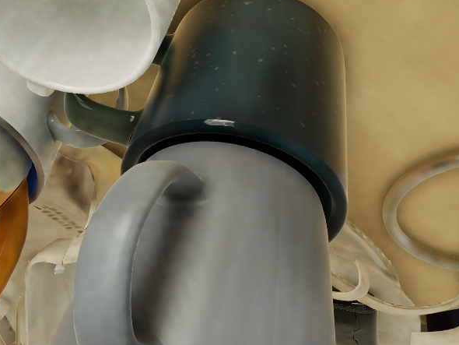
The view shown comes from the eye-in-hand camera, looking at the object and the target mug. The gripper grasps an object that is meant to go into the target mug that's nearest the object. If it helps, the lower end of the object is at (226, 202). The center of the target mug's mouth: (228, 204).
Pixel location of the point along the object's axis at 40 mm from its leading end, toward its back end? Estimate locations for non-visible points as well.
(206, 305)
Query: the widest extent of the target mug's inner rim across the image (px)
209 px
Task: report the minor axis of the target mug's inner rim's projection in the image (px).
118 px
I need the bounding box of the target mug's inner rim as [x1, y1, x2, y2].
[129, 134, 334, 258]
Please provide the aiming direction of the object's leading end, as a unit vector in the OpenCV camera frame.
[0.19, -0.62, 0.76]
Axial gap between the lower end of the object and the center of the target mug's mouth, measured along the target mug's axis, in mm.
2.7 mm
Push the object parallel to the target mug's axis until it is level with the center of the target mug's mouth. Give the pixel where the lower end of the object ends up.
(228, 196)
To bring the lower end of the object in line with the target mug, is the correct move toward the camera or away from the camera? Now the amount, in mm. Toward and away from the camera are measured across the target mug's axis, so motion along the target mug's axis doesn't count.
Away, 5.5 mm
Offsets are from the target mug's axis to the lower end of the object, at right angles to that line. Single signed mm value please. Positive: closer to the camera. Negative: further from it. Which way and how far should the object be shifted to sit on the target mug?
-5.5
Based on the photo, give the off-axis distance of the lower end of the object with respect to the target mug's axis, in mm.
5.5 mm
